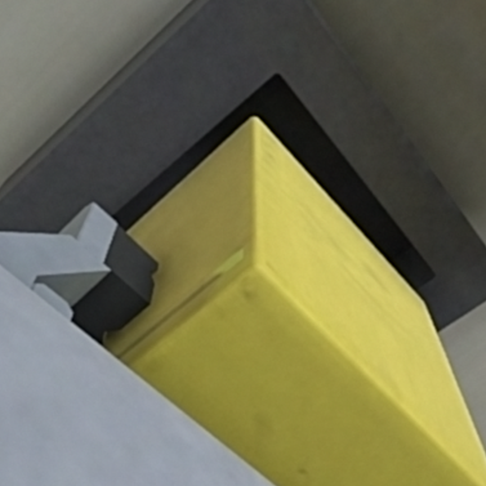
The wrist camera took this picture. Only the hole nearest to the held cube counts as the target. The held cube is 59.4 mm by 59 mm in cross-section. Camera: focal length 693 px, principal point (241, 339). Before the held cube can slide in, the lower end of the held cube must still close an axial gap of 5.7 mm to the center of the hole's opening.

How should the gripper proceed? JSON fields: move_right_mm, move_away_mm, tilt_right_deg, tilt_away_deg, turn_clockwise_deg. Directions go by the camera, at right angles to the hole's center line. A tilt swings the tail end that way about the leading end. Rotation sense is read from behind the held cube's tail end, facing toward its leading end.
{"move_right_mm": 3.3, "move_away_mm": -5.0, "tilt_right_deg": 2, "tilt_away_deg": -1, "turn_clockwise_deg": 3}
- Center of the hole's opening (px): (256, 264)
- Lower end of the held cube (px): (244, 296)
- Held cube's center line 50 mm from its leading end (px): (242, 443)
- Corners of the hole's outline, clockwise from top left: (69, 252), (277, 70), (437, 275), (240, 410)
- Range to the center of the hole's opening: 16.3 cm
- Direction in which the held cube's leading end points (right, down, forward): [0.01, -0.56, 0.83]
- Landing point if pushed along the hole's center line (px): (244, 284)
